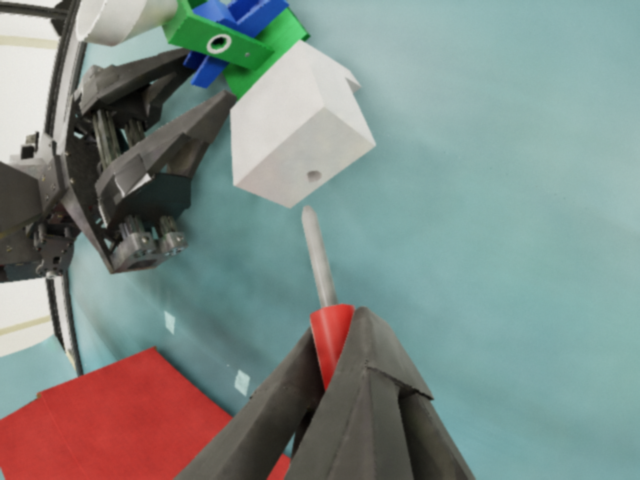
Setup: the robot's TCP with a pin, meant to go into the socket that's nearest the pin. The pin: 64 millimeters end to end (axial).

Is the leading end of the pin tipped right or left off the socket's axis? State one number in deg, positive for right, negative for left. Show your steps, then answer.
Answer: Leading end at (306, 207)
30 mm back along its center line: (325, 287)
If it were straight, that would be at (325, 288)
The difference has a component of 0.9 px right
At about 3.33 px/mm, that's 0.9 / 3.33 = 0.3 mm
Its tail end leans asin(0.3 / 30) = 1° that way, so its leading end points left
So: -1
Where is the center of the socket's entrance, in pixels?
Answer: (313, 176)
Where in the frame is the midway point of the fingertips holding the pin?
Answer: (339, 334)
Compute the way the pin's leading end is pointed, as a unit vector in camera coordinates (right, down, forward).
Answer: [-0.21, -0.85, 0.49]
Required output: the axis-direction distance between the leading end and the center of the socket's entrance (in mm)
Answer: 12.7
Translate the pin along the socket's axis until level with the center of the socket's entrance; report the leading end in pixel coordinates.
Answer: (300, 178)
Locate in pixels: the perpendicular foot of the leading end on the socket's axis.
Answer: (320, 204)
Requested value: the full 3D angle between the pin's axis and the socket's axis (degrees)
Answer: 1
